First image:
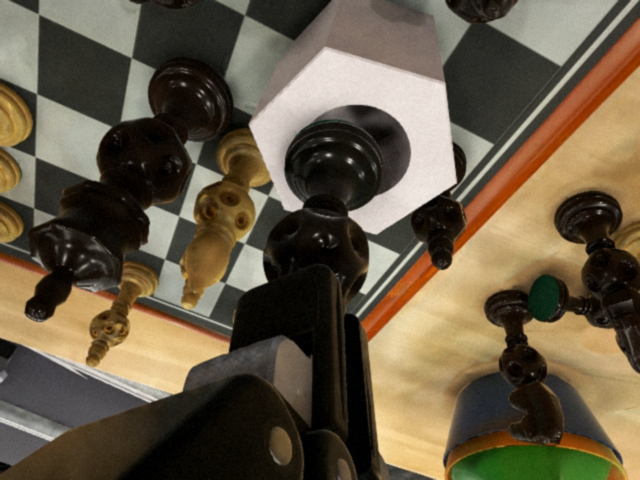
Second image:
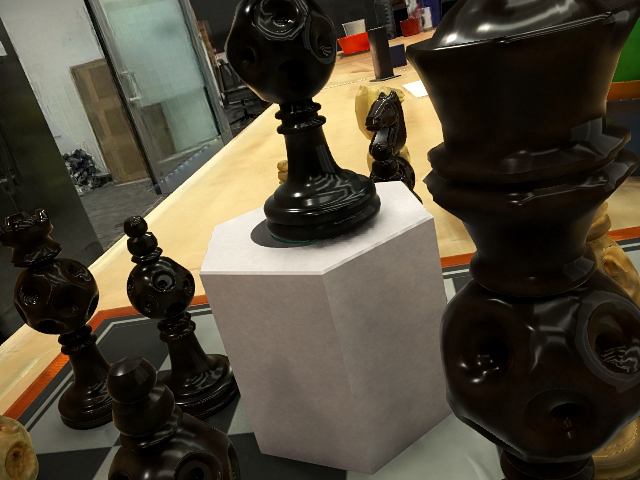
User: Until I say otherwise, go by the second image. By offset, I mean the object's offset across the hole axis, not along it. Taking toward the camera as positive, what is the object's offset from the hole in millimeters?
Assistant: 5.7 mm
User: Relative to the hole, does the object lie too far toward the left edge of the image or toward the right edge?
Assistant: It lies too far toward the right edge.
